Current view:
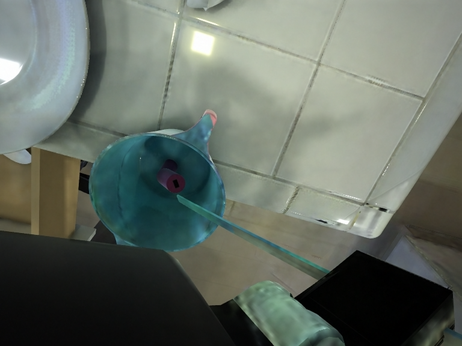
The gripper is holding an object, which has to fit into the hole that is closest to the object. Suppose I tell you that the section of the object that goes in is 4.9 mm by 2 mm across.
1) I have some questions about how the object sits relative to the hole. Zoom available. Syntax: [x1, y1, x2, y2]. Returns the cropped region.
[140, 150, 240, 250]
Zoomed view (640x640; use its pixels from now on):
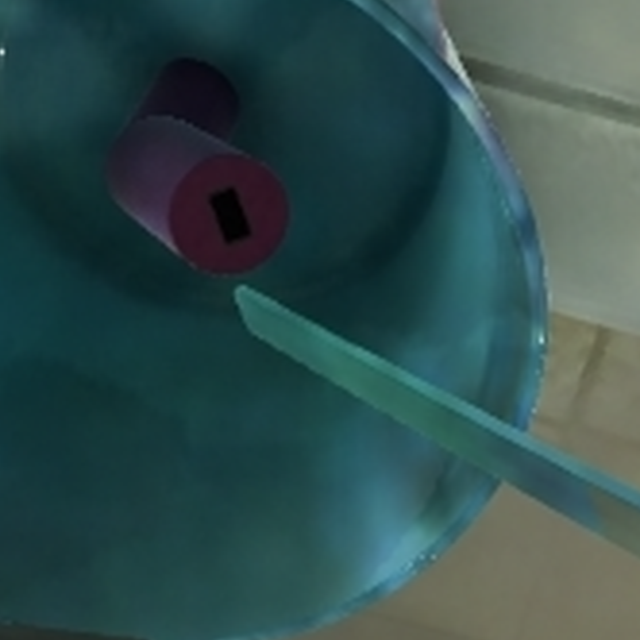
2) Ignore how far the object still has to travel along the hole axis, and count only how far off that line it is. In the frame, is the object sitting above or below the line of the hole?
Below
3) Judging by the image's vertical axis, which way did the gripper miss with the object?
Down
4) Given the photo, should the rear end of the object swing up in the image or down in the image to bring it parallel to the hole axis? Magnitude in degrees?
Down, 1 degree
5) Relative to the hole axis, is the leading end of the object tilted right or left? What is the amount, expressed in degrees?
Left, 6 degrees
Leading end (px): [245, 307]
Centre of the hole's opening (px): [230, 215]
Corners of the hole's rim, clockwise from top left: [209, 197], [233, 187], [251, 233], [227, 244]
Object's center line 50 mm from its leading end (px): [500, 437]
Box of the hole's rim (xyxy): [209, 187, 251, 244]
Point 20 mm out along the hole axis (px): [280, 248]
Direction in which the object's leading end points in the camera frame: [-0.53, -0.11, 0.84]
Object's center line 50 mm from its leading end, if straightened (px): [433, 460]
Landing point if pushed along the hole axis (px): [172, 248]
